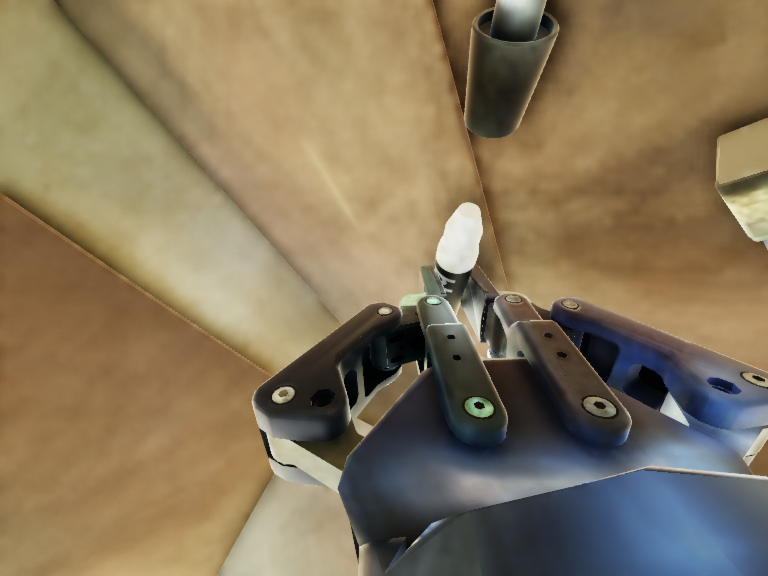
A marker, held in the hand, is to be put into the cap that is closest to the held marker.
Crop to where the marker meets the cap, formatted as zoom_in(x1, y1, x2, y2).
zoom_in(380, 70, 620, 310)
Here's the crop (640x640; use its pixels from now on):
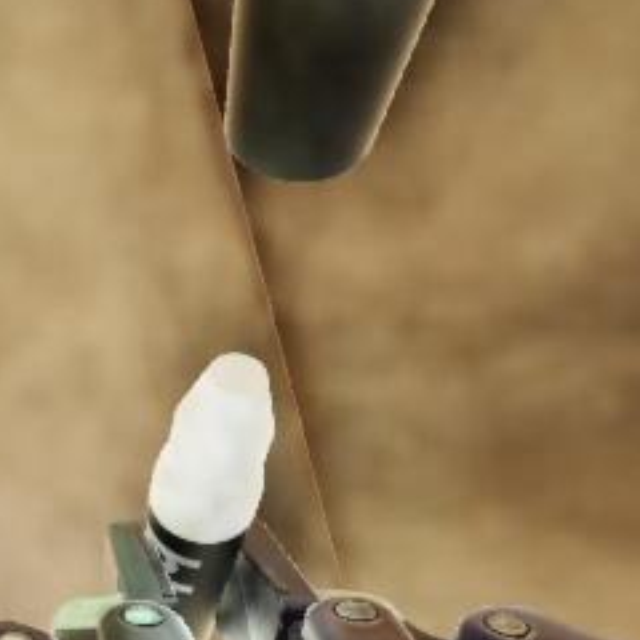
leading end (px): [238, 374]
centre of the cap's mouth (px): [296, 135]
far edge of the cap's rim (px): [306, 95]
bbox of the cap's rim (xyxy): [227, 94, 367, 179]
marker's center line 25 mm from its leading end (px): [206, 485]
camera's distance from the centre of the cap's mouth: 11.2 cm
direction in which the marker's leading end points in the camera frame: [-0.01, -0.52, -0.86]
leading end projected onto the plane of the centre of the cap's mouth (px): [293, 151]
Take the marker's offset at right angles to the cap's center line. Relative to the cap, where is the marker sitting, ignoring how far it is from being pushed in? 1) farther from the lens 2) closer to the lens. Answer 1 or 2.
2
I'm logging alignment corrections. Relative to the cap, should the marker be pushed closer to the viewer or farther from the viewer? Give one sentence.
It should be pushed farther from the viewer.
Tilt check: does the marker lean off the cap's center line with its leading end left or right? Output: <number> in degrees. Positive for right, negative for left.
2
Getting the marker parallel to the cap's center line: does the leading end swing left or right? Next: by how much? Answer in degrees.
2 degrees left
